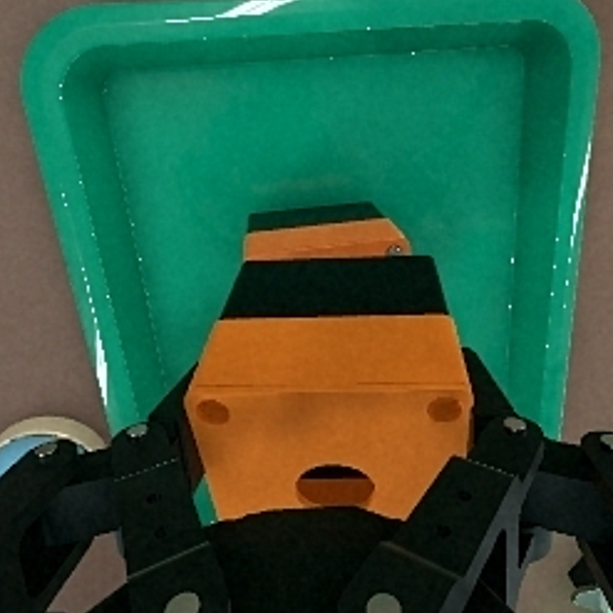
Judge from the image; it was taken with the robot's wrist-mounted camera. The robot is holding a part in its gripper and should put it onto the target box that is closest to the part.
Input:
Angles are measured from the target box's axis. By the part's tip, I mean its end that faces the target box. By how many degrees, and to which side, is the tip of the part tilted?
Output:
14° to the right
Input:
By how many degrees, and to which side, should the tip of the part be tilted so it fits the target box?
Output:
14° to the left
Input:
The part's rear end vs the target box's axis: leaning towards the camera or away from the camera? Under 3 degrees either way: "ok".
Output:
Away
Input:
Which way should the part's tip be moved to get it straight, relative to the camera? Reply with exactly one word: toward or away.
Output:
away
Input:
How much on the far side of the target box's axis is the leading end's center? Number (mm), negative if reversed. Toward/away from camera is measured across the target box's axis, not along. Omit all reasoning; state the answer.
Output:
-7.5
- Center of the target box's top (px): [333, 328]
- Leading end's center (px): [342, 338]
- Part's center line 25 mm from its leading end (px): [340, 385]
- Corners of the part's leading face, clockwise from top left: [239, 259], [435, 253], [428, 405], [267, 407]
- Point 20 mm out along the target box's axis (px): [341, 352]
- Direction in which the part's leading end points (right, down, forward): [0.04, -0.49, 0.87]
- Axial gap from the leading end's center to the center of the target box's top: 21.8 mm
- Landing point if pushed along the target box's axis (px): [334, 312]
